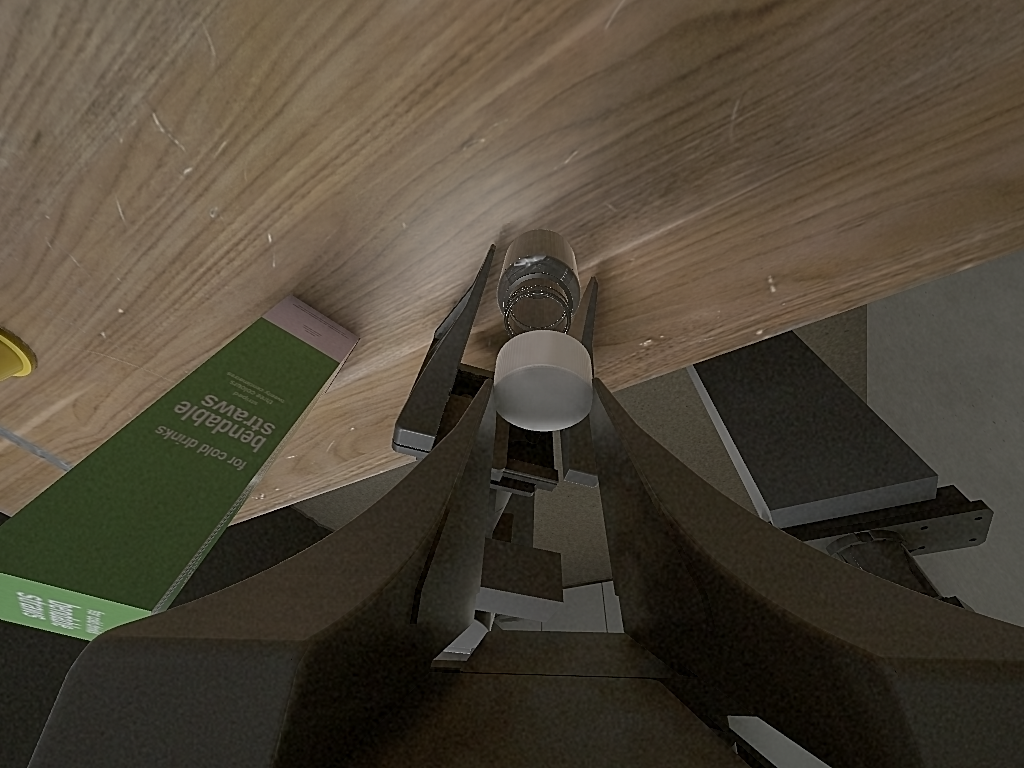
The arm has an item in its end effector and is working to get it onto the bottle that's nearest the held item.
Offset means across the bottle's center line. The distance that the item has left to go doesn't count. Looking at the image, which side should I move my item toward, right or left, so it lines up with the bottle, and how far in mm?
Left, 3.1 mm
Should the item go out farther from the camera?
Yes
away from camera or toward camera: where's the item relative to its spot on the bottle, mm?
toward camera, 4.3 mm
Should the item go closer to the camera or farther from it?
Farther
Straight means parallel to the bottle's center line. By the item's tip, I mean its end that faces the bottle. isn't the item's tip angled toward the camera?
yes
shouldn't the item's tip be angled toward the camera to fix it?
no
